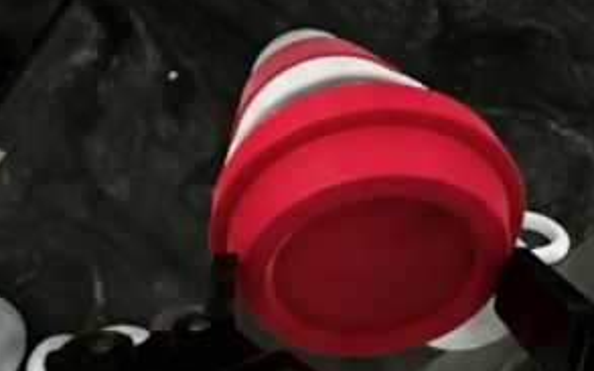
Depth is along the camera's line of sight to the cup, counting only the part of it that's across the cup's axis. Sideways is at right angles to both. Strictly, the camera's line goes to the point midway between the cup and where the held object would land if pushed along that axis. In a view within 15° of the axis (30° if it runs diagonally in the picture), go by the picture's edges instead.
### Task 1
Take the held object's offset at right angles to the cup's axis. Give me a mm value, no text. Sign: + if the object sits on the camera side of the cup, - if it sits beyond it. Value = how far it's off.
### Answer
2
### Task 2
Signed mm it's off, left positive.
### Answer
-1 mm
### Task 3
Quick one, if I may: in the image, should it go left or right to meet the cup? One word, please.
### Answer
left
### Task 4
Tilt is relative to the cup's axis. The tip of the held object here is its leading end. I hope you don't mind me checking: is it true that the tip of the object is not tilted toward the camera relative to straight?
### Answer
No
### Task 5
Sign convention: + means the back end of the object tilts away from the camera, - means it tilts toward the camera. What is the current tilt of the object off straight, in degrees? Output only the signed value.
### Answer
+13
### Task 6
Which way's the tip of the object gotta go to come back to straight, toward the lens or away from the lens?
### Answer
Away
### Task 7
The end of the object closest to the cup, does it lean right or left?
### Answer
It leans right.
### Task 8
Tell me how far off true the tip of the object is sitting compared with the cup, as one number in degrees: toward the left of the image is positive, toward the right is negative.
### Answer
-6°
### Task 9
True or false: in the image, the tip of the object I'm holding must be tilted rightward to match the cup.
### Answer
False
